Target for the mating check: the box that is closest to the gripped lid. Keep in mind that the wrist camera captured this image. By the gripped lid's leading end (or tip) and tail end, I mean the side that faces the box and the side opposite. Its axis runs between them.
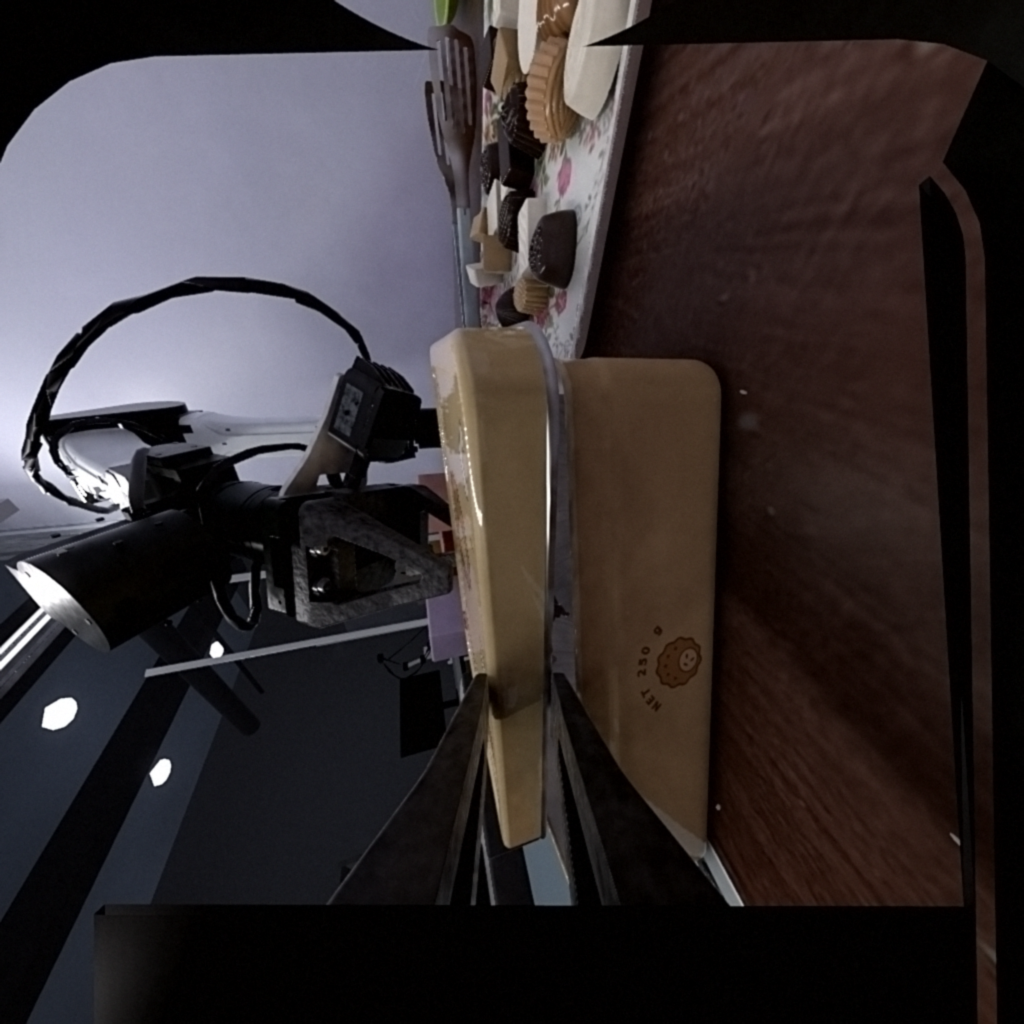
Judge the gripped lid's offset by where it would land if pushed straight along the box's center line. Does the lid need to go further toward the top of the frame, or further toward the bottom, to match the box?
Further toward the bottom

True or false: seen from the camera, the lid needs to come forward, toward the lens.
False

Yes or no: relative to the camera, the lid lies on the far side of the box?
No

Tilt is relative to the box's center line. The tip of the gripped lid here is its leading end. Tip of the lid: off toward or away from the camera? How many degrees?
Toward, 3°

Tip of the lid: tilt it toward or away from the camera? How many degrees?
Away, 3°

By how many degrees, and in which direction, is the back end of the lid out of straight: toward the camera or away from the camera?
3°, away from the camera
